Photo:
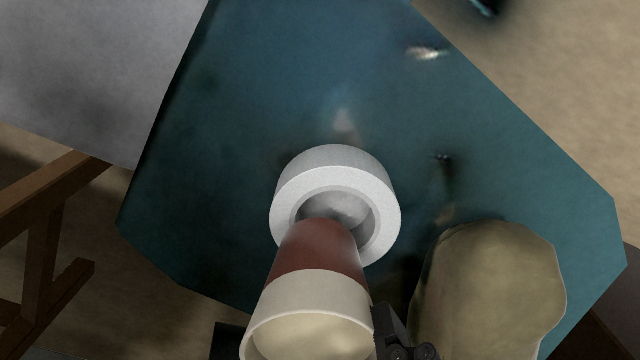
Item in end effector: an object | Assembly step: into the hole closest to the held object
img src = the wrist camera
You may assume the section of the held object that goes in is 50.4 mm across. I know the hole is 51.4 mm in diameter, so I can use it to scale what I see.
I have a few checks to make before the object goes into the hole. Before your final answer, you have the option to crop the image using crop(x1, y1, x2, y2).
crop(140, 80, 410, 350)
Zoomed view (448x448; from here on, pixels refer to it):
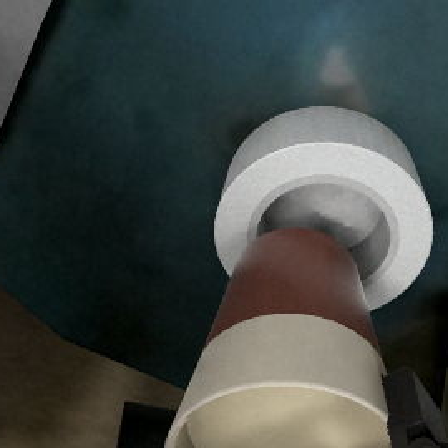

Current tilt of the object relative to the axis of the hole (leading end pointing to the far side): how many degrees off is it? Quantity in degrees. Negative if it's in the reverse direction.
1

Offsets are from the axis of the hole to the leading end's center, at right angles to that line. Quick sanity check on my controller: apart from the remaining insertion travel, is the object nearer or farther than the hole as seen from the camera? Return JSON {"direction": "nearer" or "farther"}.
{"direction": "farther"}

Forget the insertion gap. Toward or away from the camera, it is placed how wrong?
Too far away from the camera
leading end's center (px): [296, 273]
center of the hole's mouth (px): [322, 240]
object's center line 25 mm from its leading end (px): [294, 322]
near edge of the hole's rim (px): [324, 182]
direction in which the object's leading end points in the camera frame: [0.03, -0.47, 0.88]
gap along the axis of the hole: 9.6 mm
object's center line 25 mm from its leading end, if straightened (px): [294, 322]
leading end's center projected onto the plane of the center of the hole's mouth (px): [297, 257]
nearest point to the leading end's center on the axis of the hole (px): [323, 256]
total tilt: 1°
